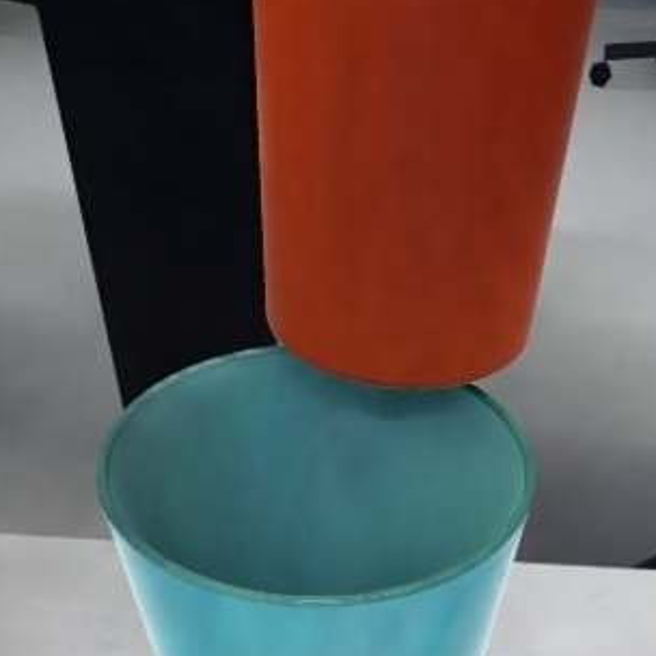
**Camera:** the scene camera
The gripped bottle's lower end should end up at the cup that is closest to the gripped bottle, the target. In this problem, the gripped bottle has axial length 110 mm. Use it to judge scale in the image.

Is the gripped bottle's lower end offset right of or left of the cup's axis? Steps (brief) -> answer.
Lower end at [398, 326], cup at [321, 450]
Gap along the axis ≈ 1.9 mm
Pushed straight in, it lands at [397, 339]
Its miss has a component of 73.3 px right
Scale that way ≈ 8.33 px/mm
Offset = 73.3 / 8.33 = 8.8 mm
Answer: Right
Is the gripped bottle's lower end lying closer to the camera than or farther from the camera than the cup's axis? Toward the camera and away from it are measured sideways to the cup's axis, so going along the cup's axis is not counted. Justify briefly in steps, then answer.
Lower end at [398, 326], cup at [321, 450]
Gap along the axis ≈ 1.9 mm
Pushed straight in, it lands at [397, 339]
Its miss has a component of 112.9 px farther from the camera
Scale that way ≈ 4.44 px/mm
Offset = 112.9 / 4.44 = 25.4 mm
Answer: Farther
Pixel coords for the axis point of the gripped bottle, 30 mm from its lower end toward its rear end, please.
[420, 53]
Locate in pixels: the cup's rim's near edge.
[309, 595]
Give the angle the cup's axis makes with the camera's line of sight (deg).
55°
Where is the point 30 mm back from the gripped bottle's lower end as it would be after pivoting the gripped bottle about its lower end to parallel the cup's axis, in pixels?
[413, 54]
